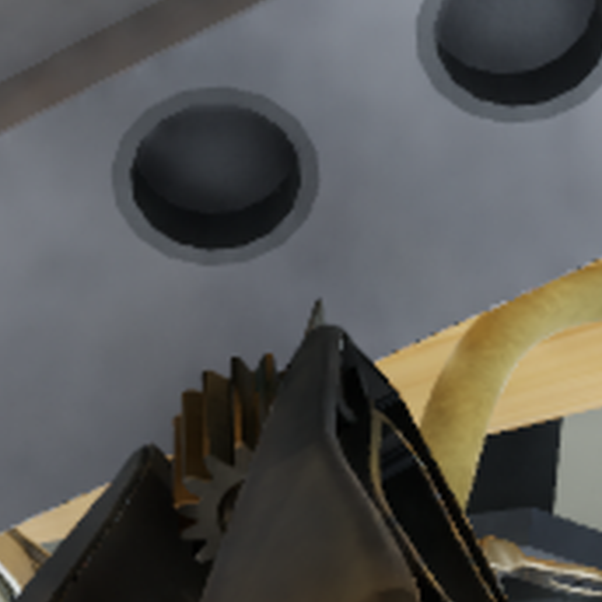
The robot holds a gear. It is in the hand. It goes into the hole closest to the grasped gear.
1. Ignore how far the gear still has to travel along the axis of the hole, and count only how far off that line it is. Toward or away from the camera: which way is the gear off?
Away from the camera
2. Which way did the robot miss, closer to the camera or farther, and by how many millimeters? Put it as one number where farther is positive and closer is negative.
+12 mm
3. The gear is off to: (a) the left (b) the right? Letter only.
b
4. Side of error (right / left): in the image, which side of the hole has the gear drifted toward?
Right
